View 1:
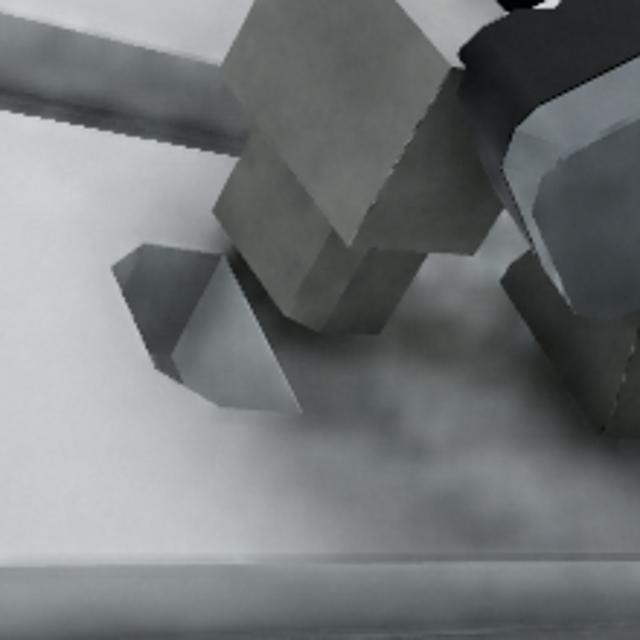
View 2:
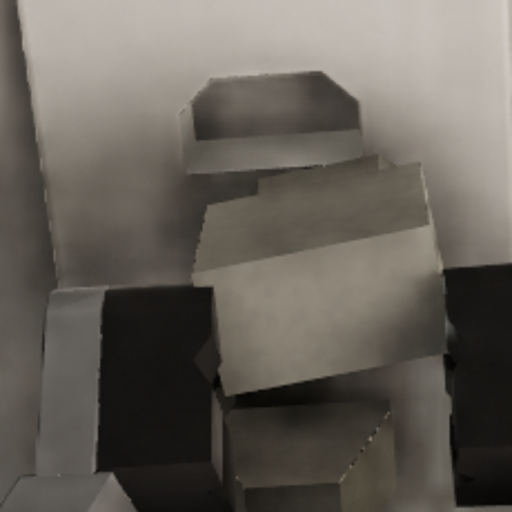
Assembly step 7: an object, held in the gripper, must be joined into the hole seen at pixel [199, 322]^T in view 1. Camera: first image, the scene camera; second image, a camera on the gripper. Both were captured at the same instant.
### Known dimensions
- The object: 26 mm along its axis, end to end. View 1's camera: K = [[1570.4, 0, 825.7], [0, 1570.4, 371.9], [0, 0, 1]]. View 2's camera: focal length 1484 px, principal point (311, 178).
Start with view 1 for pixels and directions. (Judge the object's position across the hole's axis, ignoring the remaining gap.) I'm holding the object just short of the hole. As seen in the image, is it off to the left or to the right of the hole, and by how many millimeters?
To the right, 3.9 mm
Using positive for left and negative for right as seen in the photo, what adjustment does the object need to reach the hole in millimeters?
+3.9 mm
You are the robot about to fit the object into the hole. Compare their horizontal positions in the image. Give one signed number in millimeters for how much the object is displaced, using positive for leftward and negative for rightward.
-3.9 mm
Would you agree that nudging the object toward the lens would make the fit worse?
No
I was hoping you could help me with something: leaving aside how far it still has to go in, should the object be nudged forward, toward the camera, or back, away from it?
forward
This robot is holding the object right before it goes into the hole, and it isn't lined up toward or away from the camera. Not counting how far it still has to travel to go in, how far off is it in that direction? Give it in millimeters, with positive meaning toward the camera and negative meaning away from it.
-9.0 mm
